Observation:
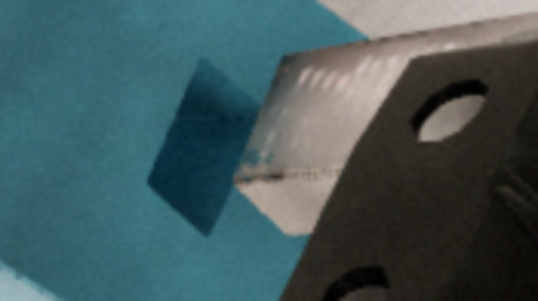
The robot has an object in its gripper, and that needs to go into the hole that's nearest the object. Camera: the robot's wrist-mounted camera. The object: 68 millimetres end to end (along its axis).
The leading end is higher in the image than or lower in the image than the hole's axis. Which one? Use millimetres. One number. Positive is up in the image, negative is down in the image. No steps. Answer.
-0.1
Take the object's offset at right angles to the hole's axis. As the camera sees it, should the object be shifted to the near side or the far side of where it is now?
the far side
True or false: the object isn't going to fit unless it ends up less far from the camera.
False
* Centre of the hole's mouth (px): (205, 146)
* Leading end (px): (283, 144)
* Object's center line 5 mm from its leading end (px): (319, 141)
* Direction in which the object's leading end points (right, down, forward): [-0.50, 0.14, 0.86]
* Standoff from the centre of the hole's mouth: 21.6 mm
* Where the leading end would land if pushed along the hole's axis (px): (162, 149)
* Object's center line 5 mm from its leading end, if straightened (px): (315, 143)
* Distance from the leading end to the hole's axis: 5.1 mm
